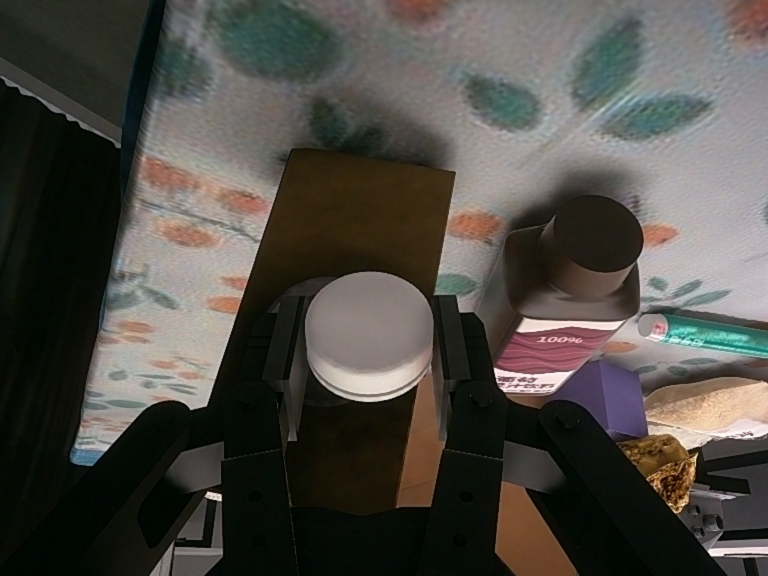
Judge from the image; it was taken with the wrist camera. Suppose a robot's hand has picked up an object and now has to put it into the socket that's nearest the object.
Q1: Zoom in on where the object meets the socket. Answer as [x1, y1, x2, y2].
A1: [260, 166, 670, 576]
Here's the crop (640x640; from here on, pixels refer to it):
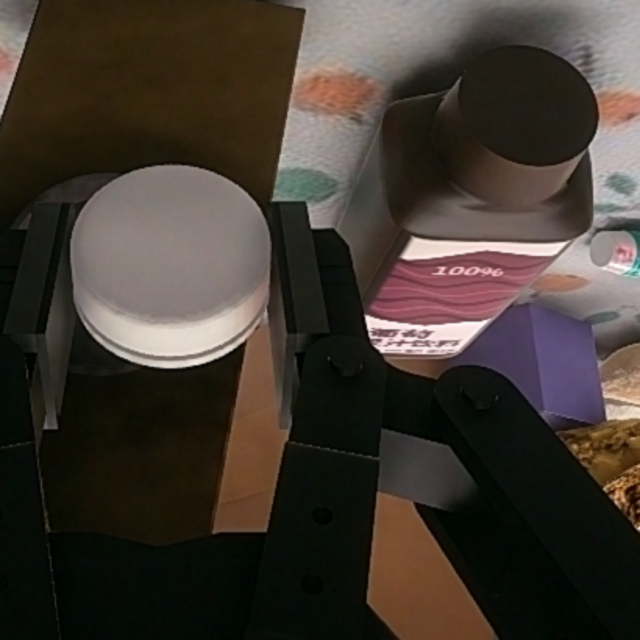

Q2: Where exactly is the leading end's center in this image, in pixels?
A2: x=171, y=281

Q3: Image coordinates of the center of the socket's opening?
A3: x=103, y=269

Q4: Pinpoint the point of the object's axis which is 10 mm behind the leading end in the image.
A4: x=170, y=250

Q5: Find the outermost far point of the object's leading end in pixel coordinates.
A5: x=158, y=205

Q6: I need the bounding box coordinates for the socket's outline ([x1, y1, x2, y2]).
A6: [4, 179, 203, 367]

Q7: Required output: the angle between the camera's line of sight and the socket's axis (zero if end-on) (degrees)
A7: 21

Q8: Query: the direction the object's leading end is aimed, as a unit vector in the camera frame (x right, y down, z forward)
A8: [0.00, 0.64, 0.77]

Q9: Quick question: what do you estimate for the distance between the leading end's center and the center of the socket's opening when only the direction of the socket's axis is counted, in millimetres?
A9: 7.0

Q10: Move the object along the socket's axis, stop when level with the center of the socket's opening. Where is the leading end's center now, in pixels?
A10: x=172, y=293

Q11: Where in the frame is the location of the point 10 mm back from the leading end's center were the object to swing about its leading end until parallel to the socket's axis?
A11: x=171, y=262

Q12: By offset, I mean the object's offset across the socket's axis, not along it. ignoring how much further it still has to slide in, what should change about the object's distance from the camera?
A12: make it farther

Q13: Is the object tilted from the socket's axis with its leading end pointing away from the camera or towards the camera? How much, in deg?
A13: 14 degrees towards

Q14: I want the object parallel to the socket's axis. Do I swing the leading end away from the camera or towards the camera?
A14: away
